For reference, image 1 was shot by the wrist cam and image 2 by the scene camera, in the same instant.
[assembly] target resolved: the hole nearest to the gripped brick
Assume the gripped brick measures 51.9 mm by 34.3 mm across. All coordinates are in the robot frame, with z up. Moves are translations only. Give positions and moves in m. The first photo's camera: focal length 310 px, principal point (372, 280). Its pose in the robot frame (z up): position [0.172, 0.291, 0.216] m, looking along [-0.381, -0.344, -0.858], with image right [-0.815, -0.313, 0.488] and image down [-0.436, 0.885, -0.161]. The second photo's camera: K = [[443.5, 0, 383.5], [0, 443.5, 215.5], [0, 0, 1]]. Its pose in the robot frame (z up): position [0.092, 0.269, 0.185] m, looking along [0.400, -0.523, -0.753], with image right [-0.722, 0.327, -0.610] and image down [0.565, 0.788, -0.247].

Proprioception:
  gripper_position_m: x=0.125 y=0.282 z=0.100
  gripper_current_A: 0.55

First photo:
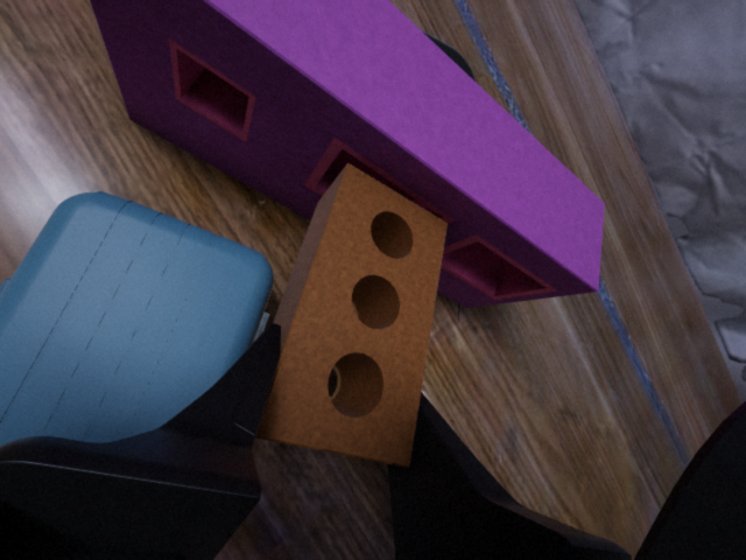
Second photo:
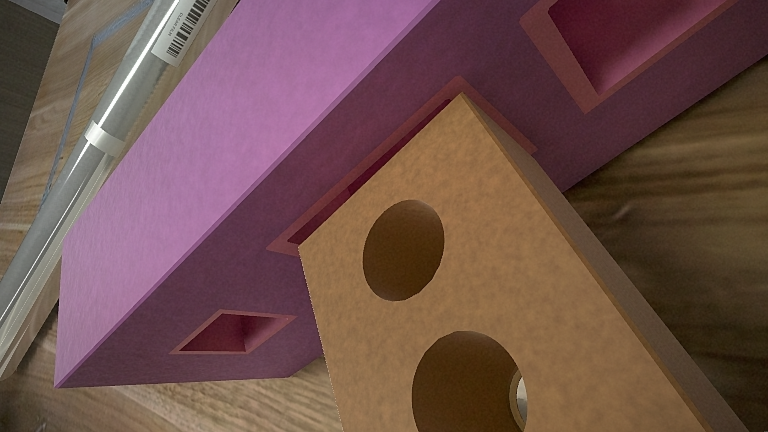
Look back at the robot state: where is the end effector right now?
x=0.125 y=0.282 z=0.100
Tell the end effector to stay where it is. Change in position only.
x=0.000 y=0.000 z=0.000
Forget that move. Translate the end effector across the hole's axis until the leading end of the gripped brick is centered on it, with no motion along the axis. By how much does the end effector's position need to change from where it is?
x=0.004 y=0.000 z=-0.002
